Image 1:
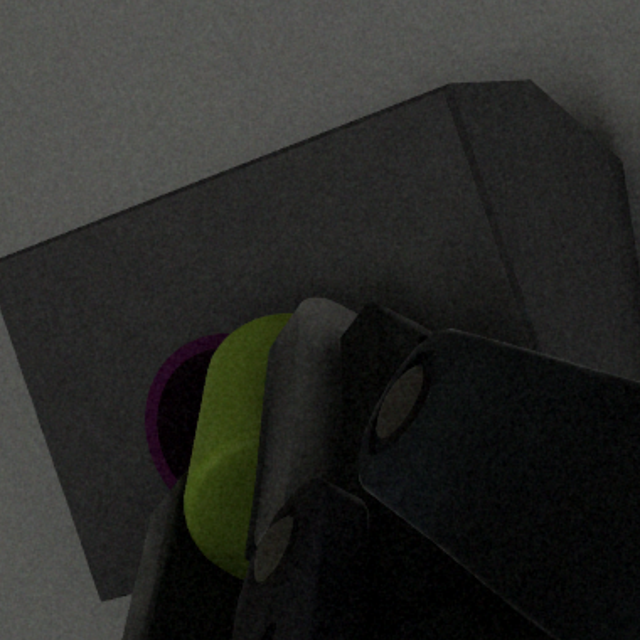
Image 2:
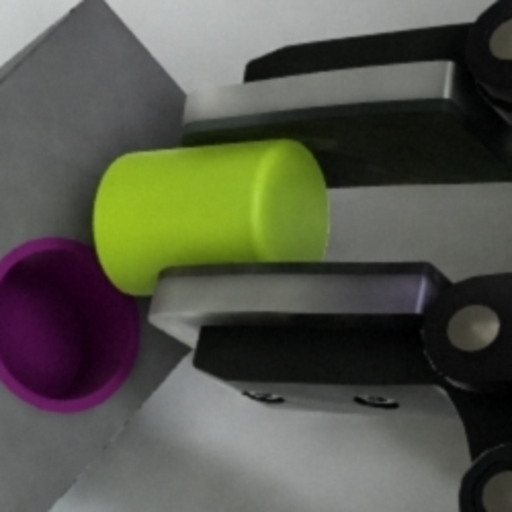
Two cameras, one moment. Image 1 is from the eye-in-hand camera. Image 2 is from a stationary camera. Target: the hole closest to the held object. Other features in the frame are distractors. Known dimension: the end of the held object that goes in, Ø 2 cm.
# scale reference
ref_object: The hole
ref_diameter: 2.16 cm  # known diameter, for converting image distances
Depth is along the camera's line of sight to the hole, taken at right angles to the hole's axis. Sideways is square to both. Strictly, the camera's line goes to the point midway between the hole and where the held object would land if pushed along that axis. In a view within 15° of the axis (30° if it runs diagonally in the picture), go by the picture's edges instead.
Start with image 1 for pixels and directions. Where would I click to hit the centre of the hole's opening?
(232, 431)
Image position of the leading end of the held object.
(293, 385)
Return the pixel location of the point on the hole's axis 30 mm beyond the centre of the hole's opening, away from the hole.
(92, 505)
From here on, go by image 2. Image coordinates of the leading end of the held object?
(133, 224)
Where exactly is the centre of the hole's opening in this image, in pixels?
(60, 324)
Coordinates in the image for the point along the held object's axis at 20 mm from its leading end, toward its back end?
(265, 219)
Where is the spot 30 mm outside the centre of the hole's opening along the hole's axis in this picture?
(173, 279)
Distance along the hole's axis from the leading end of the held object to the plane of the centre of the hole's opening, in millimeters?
7.9 mm
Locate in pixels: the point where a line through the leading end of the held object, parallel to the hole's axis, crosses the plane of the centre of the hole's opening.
(105, 237)
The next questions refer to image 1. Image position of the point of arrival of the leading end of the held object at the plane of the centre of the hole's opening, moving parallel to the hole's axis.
(322, 370)
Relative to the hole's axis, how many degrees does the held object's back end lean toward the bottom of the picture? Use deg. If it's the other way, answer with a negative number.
27
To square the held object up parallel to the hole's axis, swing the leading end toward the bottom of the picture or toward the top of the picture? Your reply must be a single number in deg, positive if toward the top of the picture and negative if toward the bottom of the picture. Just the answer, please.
-27
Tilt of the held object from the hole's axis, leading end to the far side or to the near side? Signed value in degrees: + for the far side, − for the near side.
9
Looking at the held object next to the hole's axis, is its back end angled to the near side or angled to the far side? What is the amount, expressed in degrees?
near side, 9 deg
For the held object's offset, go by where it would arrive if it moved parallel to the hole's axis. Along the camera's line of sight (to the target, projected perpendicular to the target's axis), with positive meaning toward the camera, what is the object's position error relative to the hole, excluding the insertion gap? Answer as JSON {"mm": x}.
{"mm": 14.9}
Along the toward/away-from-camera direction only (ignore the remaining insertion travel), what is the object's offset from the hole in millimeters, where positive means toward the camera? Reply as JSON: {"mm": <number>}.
{"mm": 14.9}
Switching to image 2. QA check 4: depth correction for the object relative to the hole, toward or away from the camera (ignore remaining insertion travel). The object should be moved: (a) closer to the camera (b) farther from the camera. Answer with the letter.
a
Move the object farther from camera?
No
